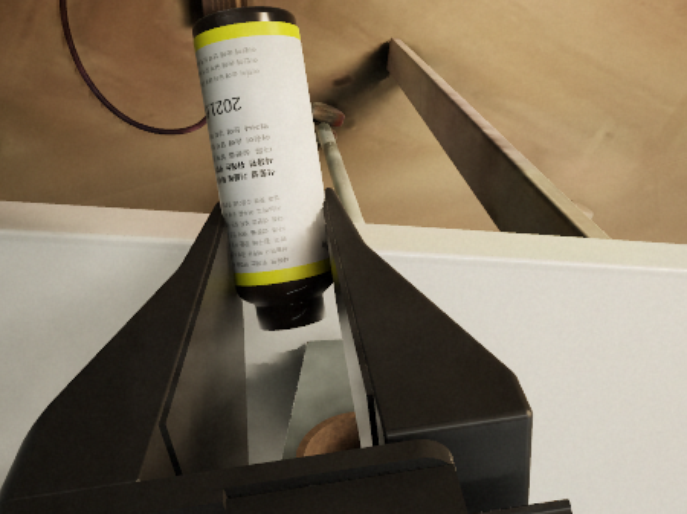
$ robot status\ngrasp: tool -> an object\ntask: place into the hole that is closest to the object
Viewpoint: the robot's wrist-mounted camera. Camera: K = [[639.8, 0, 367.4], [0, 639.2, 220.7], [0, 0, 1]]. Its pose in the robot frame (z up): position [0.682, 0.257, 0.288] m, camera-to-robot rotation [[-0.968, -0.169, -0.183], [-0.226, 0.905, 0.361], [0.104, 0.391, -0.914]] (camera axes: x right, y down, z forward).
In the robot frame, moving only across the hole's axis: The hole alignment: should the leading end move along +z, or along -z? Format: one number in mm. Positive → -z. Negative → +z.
-7.6
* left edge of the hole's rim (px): (304, 460)
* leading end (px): (292, 321)
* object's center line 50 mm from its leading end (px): (258, 109)
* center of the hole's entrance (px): (353, 451)
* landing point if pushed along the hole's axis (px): (311, 436)
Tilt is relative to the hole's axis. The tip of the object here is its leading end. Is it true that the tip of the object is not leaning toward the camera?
No
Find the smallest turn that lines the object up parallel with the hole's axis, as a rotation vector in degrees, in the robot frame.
[-18, -6, -2]
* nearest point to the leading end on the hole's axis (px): (338, 333)
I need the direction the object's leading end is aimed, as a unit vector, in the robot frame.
[-0.32, 0.89, 0.33]
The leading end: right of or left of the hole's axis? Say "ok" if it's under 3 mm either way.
left
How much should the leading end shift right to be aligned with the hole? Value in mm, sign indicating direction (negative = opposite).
10.0
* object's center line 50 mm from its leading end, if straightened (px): (258, 113)
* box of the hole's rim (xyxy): [304, 417, 403, 490]
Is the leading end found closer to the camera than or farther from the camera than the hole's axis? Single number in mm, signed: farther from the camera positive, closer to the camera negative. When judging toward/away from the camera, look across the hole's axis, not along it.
8.1
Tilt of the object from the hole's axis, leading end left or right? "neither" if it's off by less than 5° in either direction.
neither
